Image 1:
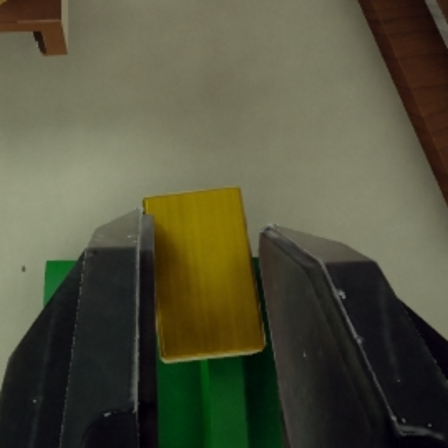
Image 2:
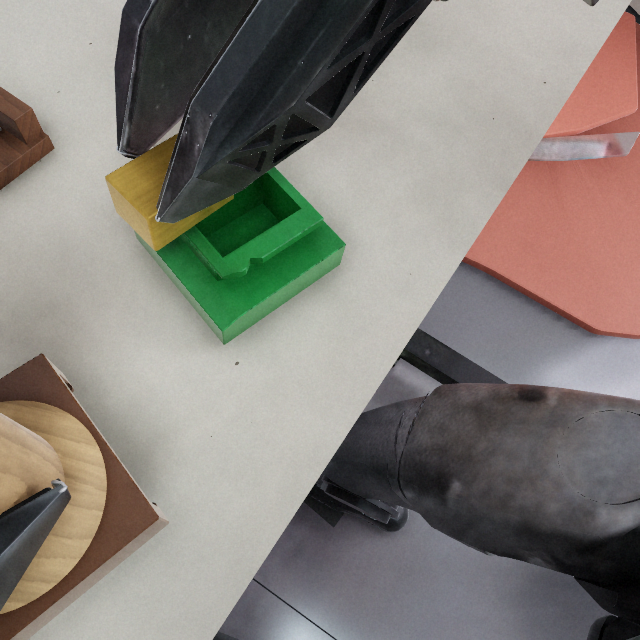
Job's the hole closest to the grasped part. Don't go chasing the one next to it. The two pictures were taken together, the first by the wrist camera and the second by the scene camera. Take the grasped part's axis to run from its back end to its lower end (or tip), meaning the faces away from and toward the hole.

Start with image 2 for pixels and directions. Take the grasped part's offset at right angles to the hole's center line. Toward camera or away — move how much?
3 mm away from the camera.
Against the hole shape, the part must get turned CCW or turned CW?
CW
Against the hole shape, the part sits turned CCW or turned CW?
CCW
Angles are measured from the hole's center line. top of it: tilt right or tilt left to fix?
left
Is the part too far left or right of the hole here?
left
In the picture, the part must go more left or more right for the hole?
More right
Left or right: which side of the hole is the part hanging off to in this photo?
left
